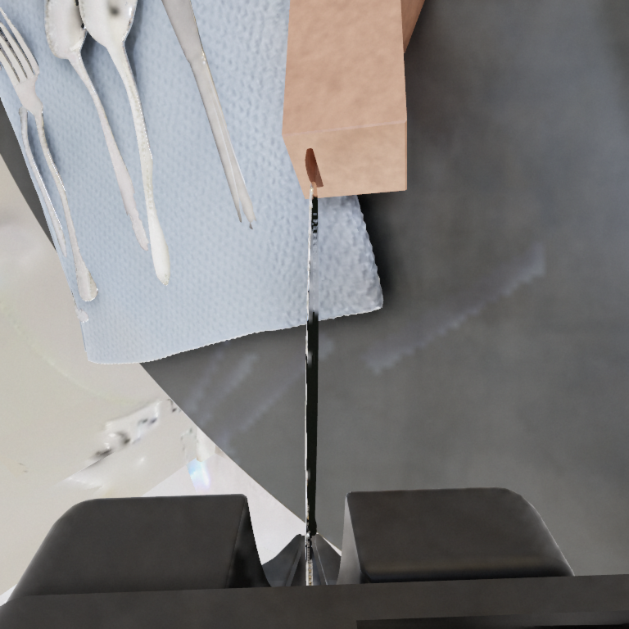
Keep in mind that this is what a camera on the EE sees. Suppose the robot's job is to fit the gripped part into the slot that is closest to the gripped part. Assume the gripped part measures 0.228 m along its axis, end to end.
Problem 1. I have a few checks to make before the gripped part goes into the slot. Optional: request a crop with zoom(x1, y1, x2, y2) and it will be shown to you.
zoom(140, 50, 450, 360)
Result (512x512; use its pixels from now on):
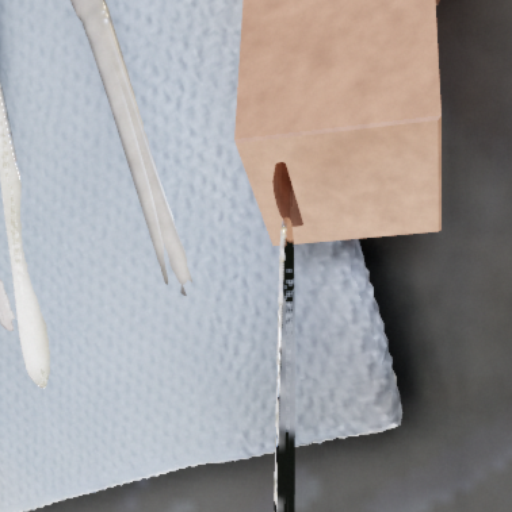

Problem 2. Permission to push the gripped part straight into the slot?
Not yet. Swing the gripped part's tail end 31° to the near side, pivoting on its leading end. Shift the gripped part 4.3 mm to the far side. Then slide it straight in.

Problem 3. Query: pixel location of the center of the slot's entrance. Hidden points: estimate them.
(284, 196)

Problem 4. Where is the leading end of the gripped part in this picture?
(286, 217)

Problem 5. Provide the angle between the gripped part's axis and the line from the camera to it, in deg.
86

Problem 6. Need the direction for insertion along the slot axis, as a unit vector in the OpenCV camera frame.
[0.03, -0.94, 0.33]

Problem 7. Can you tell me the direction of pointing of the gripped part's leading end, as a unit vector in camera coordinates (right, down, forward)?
[0.02, -0.98, -0.21]

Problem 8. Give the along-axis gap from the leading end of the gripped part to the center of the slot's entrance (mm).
7.5

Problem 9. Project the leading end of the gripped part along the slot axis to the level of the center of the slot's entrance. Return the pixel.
(288, 181)

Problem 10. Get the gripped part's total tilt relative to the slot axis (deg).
31
